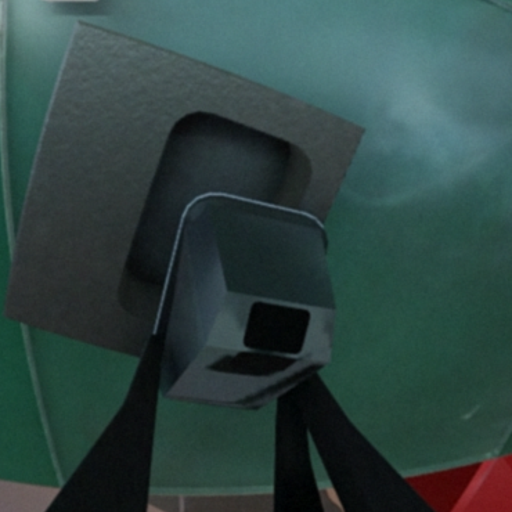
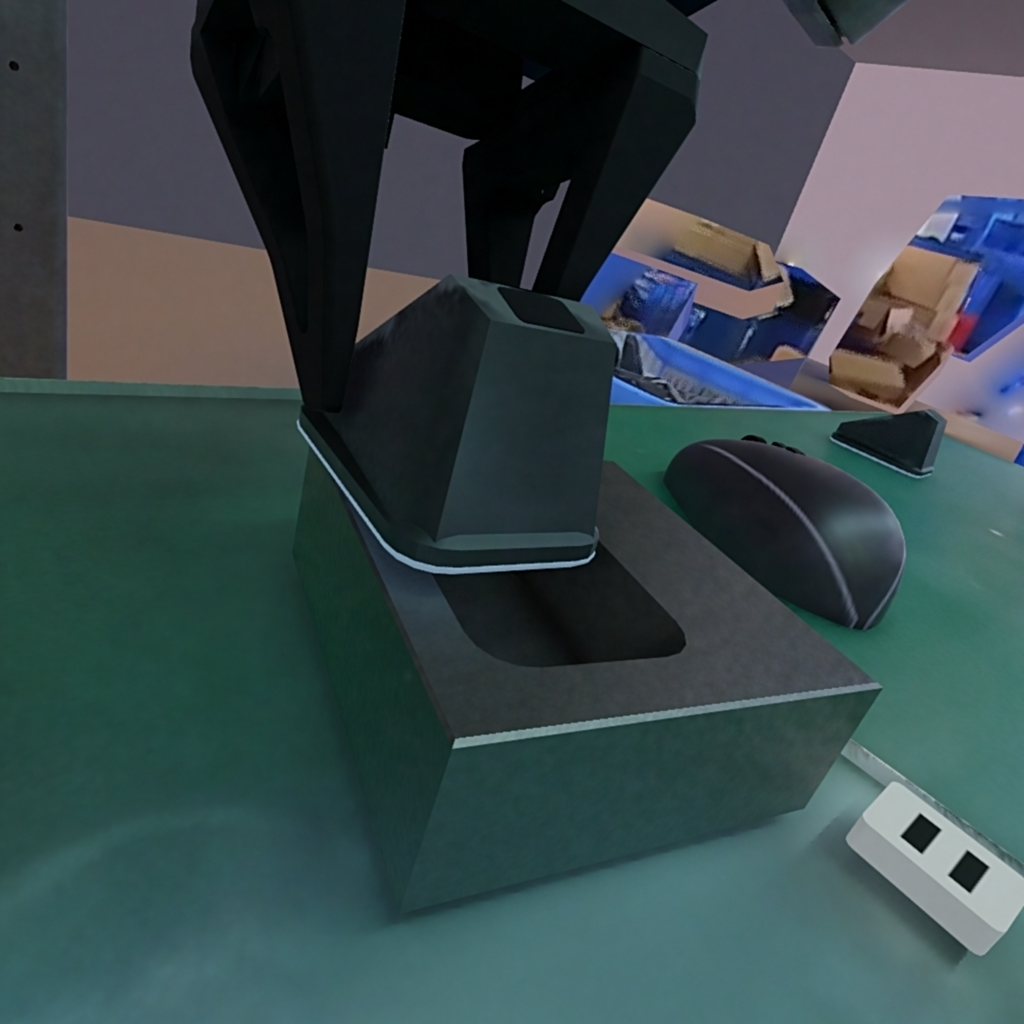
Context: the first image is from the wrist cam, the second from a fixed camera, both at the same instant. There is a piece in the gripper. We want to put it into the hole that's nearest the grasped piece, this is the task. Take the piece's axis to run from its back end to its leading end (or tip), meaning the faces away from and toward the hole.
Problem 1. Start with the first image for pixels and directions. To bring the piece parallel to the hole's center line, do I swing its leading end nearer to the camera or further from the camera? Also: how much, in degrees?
further, 1 degree
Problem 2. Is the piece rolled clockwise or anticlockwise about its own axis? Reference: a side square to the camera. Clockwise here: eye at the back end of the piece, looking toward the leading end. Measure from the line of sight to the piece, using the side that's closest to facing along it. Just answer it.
clockwise
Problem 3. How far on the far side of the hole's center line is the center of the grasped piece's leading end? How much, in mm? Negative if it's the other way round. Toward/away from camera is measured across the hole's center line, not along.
22.4
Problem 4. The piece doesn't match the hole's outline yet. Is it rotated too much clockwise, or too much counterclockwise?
It's rotated too much counterclockwise.
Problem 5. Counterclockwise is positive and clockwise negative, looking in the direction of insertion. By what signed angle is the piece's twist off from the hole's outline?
+6°
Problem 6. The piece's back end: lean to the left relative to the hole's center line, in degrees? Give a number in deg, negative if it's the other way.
1
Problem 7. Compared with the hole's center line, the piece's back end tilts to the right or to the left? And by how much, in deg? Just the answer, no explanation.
left, 1 degree
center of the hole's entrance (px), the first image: (211, 236)
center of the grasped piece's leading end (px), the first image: (231, 302)
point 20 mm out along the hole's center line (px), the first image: (217, 265)
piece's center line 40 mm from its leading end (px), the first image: (249, 387)
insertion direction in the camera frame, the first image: [-0.14, -0.35, 0.93]
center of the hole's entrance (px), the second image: (518, 547)
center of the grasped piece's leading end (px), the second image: (434, 486)
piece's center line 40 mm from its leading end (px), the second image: (480, 298)
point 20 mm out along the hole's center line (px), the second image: (547, 459)
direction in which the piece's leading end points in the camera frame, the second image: [-0.26, 0.88, 0.39]
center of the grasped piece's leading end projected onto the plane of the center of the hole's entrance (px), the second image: (430, 501)
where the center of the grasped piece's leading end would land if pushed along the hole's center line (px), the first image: (230, 296)
